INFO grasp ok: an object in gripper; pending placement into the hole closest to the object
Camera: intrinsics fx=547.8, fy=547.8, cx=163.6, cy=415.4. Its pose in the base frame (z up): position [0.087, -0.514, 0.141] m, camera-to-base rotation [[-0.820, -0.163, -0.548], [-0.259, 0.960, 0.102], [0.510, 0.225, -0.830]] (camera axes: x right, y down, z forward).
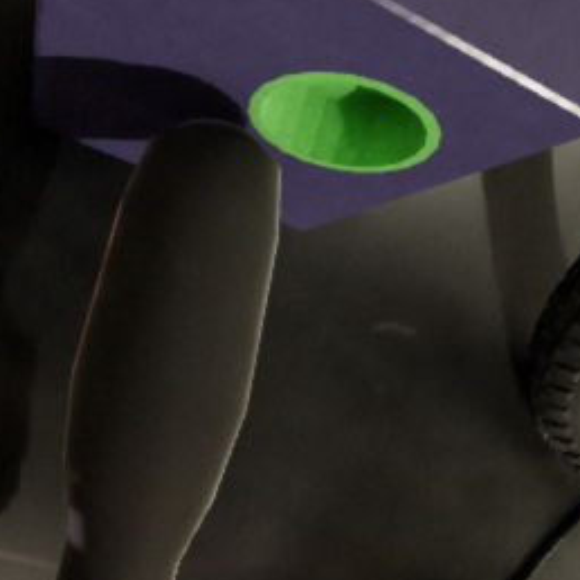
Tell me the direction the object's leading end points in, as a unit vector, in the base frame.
[0.00, -1.00, -0.01]

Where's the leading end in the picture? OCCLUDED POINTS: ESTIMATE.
[221, 136]

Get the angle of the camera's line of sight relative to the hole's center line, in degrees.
65

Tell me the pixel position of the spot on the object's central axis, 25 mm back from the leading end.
[186, 270]

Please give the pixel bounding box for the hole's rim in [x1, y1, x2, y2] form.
[260, 81, 425, 166]

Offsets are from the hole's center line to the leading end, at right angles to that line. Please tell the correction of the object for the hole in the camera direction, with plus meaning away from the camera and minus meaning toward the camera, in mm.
-3.1 mm

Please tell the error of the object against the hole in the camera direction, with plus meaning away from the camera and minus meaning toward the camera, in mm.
+3.1 mm

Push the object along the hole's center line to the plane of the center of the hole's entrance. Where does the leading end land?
[229, 109]

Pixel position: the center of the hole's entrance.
[339, 129]

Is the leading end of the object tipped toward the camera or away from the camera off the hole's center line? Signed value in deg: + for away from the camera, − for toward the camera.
0

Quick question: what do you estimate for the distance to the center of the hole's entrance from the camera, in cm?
11.2 cm

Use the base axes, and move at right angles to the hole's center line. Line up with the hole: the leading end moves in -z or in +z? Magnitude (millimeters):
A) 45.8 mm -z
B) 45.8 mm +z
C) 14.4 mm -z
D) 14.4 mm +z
D

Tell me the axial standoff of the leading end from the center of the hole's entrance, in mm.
5.0

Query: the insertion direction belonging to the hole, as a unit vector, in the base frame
[-0.03, -1.00, 0.00]

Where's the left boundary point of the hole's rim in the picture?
[259, 108]

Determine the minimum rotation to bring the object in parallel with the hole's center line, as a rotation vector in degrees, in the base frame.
[-1, 0, -1]
